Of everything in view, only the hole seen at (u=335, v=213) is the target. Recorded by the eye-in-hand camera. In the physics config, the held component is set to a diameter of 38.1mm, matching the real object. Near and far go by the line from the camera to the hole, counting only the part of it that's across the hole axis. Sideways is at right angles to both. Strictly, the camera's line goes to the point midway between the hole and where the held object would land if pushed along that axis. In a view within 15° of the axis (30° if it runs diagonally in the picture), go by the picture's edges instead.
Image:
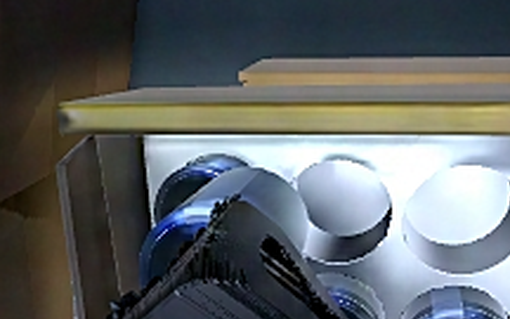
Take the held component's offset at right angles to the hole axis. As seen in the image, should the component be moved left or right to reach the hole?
Right

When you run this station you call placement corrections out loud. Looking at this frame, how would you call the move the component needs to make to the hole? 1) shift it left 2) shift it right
2
